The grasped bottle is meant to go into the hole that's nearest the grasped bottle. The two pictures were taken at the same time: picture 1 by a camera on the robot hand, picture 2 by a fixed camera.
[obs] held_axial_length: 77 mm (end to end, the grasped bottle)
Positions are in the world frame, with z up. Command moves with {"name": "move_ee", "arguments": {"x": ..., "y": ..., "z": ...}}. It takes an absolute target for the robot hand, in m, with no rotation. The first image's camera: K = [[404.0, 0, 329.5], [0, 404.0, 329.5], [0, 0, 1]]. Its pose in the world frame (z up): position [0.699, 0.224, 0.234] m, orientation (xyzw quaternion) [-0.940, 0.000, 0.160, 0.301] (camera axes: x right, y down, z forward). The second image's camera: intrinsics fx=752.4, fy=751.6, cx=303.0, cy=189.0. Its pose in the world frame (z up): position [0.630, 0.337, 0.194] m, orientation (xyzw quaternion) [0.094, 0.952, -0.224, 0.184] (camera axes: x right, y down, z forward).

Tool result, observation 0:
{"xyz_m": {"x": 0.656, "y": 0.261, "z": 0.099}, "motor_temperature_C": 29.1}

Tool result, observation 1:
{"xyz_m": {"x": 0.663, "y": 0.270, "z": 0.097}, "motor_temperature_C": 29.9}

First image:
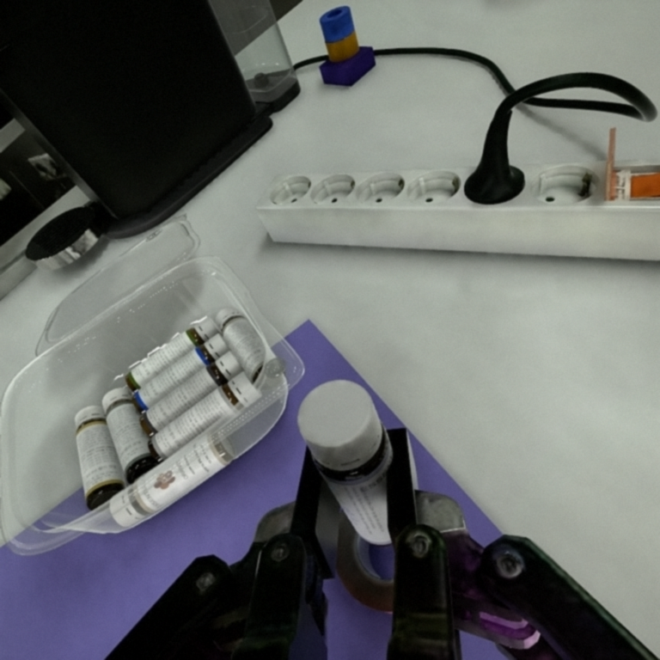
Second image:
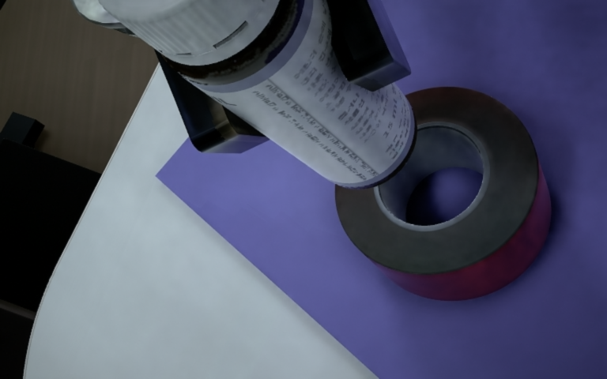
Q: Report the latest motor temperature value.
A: 29.9 C
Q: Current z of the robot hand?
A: 0.097
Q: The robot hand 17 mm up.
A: {"name": "move_ee", "arguments": {"x": 0.663, "y": 0.270, "z": 0.114}}
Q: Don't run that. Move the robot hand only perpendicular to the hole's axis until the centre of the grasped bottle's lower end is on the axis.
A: {"name": "move_ee", "arguments": {"x": 0.657, "y": 0.264, "z": 0.097}}
